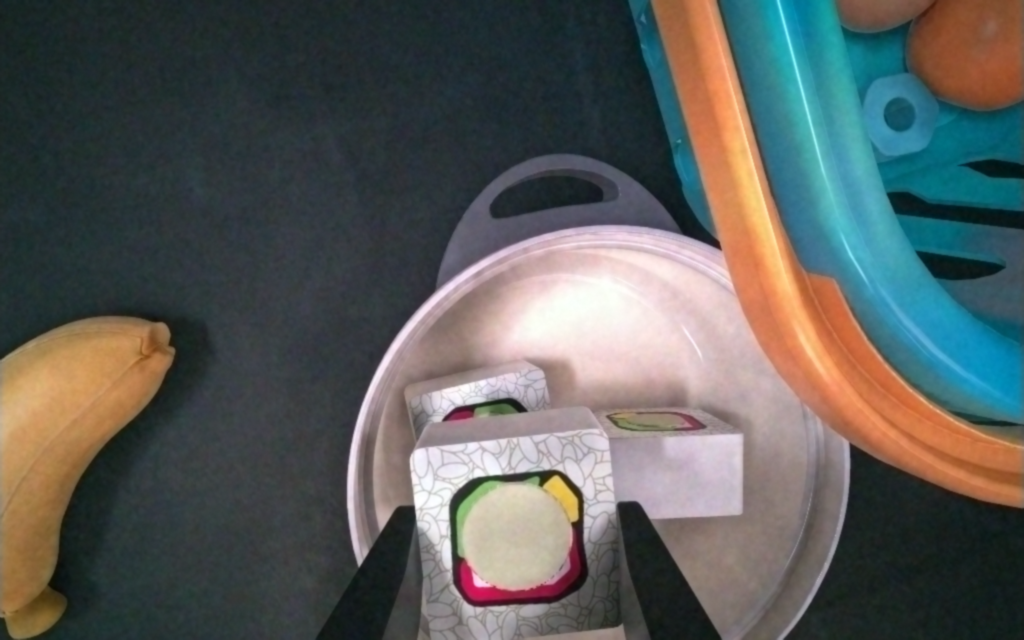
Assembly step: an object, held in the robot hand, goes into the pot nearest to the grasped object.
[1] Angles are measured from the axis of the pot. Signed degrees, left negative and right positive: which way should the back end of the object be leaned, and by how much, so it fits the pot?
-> +7°
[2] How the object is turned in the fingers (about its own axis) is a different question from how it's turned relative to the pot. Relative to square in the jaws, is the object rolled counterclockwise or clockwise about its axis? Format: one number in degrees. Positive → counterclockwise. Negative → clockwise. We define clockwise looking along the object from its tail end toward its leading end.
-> 4
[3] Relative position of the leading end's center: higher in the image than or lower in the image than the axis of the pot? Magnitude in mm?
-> 1.0 mm lower
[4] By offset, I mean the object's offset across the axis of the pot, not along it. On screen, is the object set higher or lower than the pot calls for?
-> lower
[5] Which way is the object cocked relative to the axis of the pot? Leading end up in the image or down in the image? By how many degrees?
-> 1° down
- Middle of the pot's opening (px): (611, 485)
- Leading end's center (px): (516, 499)
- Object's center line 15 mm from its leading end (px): (517, 525)
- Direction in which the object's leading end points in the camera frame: [-0.02, -0.07, 1.00]
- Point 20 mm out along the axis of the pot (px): (640, 519)
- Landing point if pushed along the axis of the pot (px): (513, 494)
